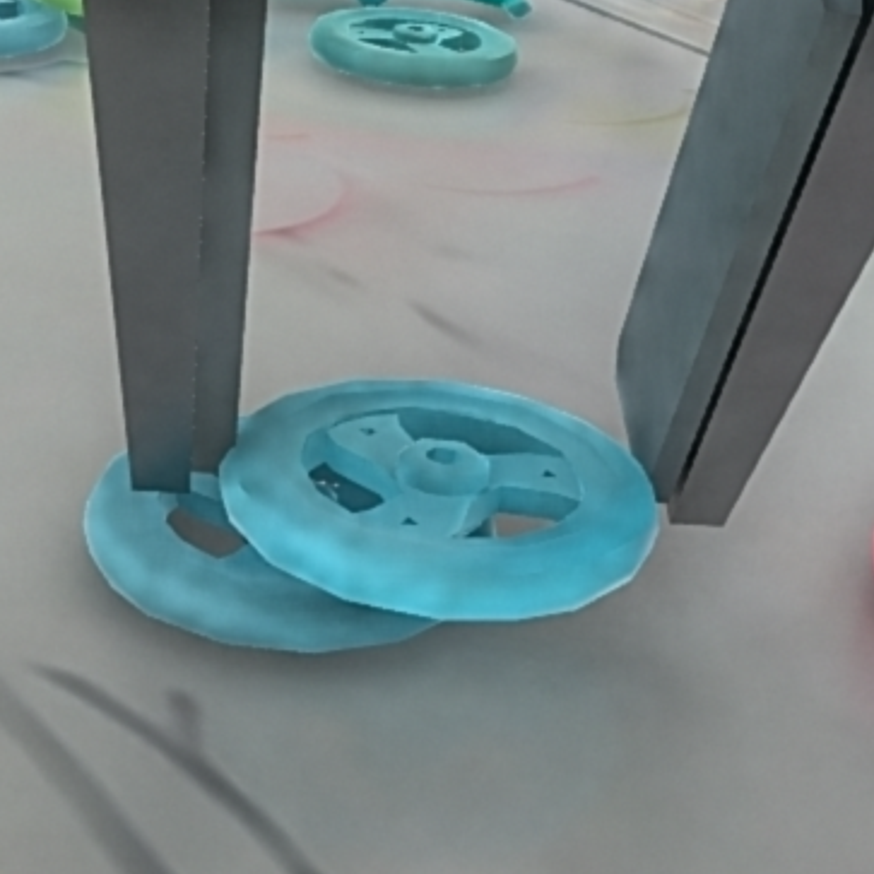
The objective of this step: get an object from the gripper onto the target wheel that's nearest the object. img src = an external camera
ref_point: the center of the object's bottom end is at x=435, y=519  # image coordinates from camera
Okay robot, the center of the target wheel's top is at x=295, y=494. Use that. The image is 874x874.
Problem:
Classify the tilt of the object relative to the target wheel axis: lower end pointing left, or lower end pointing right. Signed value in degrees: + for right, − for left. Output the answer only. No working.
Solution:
-1
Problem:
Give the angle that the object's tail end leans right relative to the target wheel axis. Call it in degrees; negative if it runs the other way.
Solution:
1
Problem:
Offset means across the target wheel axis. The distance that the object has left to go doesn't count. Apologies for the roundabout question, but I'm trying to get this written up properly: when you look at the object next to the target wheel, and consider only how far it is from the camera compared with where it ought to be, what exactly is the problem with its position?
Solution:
It's too close to the camera
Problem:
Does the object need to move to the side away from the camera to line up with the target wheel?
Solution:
Yes
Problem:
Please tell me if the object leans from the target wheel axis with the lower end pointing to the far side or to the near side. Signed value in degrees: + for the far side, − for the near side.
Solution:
-1
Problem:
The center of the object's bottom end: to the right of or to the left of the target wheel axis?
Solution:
Right
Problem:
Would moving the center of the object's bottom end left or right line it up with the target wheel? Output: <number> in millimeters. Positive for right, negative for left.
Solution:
-10.2
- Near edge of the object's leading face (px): x=433, y=631
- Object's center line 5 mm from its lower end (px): x=444, y=456
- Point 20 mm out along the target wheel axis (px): x=313, y=232
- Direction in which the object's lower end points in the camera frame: [-0.11, 0.84, 0.53]
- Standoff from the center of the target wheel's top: 2.1 mm
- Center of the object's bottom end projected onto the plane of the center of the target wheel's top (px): x=432, y=545
